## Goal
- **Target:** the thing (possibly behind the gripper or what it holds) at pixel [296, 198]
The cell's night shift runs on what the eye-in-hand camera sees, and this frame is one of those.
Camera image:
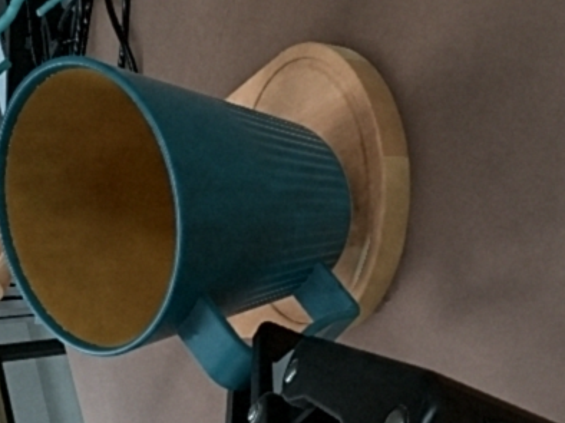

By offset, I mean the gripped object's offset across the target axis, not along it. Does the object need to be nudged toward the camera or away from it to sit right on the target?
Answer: Away from it

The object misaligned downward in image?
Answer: Yes

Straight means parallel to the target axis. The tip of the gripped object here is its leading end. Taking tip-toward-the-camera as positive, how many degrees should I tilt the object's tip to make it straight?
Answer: 24 degrees

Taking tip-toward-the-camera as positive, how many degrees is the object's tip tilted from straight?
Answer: -24 degrees

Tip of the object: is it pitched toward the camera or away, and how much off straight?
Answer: Away, 24°
